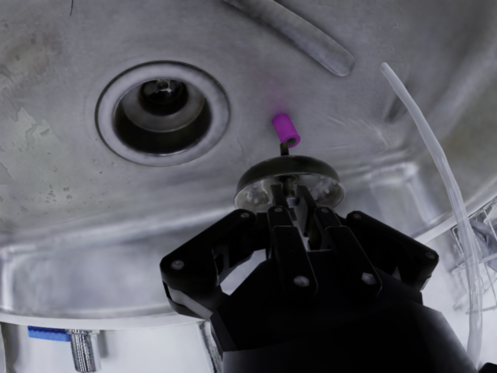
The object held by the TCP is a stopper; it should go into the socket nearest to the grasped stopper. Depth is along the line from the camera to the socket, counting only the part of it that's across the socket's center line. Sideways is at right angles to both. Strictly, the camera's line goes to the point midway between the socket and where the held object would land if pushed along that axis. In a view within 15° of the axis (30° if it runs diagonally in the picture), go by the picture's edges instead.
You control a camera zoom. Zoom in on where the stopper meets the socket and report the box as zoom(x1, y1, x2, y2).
zoom(240, 100, 340, 200)
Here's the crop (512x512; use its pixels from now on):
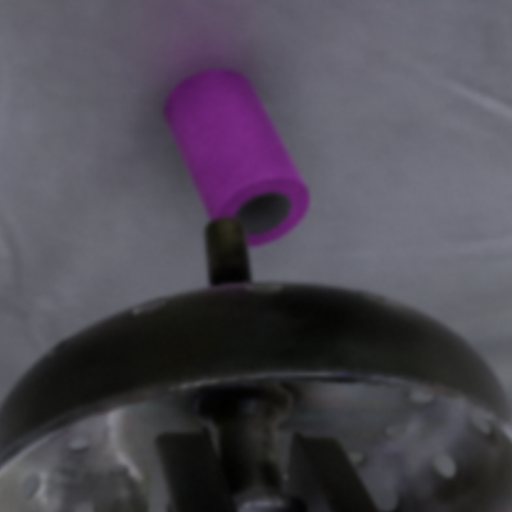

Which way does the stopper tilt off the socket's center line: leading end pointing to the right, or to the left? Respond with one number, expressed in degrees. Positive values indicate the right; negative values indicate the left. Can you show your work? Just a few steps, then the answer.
Leading end at (224, 226)
30 mm back along its center line: (241, 388)
If it were straight, that would be at (290, 377)
The difference has a component of 48.5 px to the left
At about 6.83 px/mm, that's 48.5 / 6.83 = 7.1 mm
Its back end leans asin(7.1 / 30) = 14° that way, so its leading end points to the right
Final answer: 14

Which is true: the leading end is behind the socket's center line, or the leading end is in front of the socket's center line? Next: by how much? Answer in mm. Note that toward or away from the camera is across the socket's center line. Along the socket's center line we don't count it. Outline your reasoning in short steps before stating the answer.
Leading end at (224, 226), socket at (262, 213)
Gap along the axis ≈ 4.1 mm
Pushed straight in, it lands at (215, 207)
Its miss has a component of 24.9 px toward the viewer
Scale that way ≈ 3.73 px/mm
Offset = 24.9 / 3.73 = 6.7 mm
Final answer: in front, 6.7 mm

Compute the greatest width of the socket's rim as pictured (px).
53 px

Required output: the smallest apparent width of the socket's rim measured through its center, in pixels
32 px

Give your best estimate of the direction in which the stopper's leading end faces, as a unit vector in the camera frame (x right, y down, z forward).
[-0.01, -0.88, 0.47]
